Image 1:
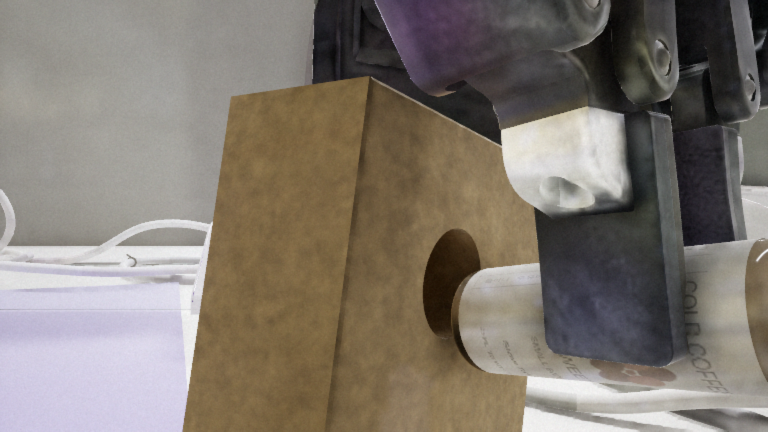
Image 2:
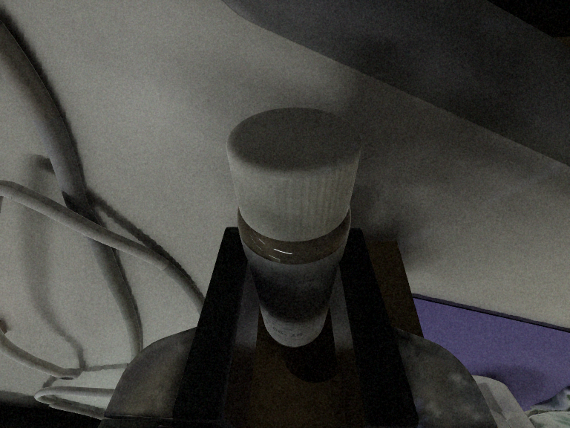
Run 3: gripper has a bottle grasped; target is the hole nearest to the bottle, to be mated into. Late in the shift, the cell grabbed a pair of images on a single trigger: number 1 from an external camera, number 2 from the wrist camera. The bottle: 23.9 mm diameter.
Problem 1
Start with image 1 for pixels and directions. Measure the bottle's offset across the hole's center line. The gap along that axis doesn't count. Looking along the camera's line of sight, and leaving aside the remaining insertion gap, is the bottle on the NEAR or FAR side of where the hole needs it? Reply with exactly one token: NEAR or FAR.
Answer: FAR
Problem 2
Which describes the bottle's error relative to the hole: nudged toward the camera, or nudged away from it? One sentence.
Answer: It's nudged away from the camera.
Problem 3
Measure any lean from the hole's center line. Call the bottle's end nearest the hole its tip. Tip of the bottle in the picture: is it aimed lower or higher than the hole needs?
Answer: lower
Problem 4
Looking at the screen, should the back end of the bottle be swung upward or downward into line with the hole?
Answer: downward
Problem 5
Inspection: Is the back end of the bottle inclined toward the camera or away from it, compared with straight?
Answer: The back end is inclined 16° toward the camera.
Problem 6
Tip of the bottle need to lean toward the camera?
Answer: Yes
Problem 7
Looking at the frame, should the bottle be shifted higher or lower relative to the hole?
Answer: Higher
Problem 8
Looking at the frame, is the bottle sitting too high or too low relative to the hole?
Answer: Too low
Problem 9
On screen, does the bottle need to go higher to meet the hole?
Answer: Yes
